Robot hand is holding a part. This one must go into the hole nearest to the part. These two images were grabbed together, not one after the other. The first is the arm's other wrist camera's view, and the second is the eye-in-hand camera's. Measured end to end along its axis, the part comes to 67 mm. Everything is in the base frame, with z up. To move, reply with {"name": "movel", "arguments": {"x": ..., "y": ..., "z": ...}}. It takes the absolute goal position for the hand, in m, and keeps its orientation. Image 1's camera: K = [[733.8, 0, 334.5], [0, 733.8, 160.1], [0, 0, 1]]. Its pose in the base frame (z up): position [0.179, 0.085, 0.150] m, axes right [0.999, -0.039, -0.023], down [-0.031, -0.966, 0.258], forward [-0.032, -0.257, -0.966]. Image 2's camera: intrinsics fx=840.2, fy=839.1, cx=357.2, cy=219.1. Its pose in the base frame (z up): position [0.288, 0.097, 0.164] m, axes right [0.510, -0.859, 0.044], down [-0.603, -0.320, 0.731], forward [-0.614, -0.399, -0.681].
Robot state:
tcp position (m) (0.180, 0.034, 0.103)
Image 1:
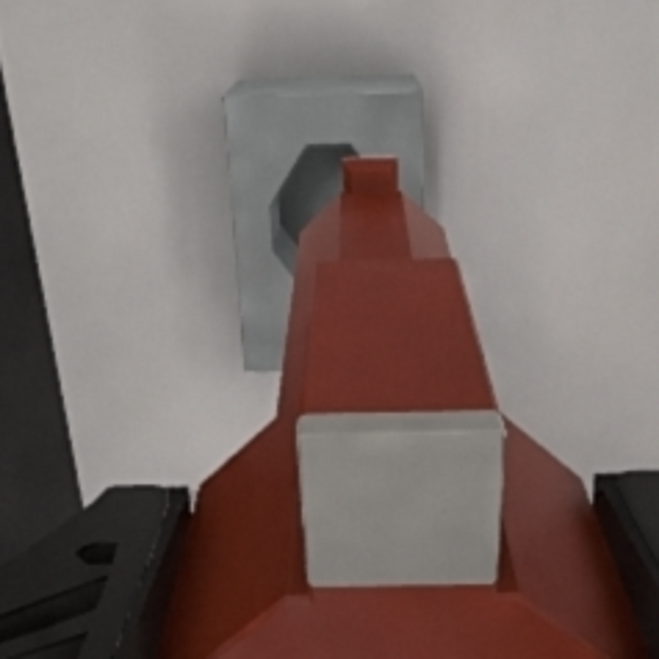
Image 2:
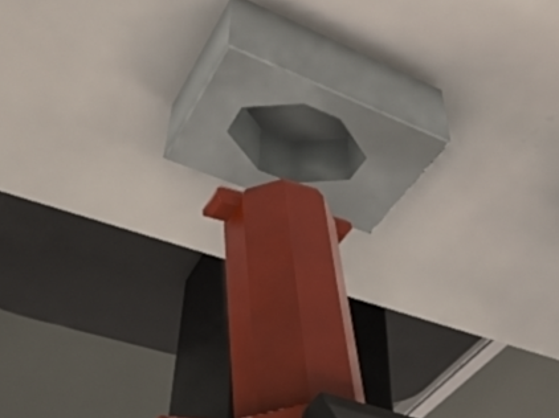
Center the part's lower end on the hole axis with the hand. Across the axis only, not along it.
{"name": "movel", "arguments": {"x": 0.173, "y": 0.026, "z": 0.103}}
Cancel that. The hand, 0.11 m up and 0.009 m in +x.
{"name": "movel", "arguments": {"x": 0.189, "y": 0.034, "z": 0.213}}
